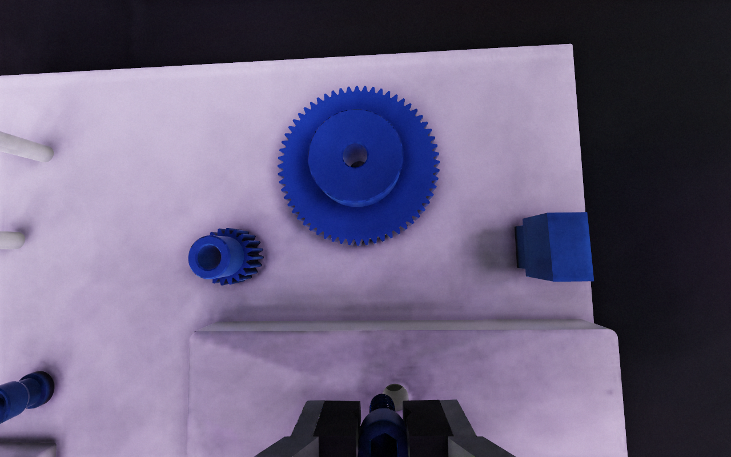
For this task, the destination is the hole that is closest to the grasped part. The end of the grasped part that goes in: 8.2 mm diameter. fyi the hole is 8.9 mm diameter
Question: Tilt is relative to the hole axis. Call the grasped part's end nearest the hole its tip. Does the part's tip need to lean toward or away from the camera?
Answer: It needs to lean toward the camera.
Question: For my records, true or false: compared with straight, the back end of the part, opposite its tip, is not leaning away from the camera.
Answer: True
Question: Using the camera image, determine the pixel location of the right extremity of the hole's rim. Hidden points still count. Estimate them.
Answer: (408, 397)
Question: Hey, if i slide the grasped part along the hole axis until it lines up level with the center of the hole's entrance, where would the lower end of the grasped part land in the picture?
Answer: (382, 398)
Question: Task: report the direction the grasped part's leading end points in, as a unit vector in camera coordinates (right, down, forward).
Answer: [0.05, 0.23, 0.97]
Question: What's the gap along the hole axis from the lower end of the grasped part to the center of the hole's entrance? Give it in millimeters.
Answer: 5.1 mm
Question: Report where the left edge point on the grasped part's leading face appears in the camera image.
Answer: (369, 407)
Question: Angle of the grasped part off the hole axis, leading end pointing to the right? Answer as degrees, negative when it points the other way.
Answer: -1
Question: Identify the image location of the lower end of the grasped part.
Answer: (382, 406)
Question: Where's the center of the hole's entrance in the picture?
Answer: (395, 397)
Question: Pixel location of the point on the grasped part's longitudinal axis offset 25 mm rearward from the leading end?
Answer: (383, 446)
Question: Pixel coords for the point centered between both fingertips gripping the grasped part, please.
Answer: (382, 423)
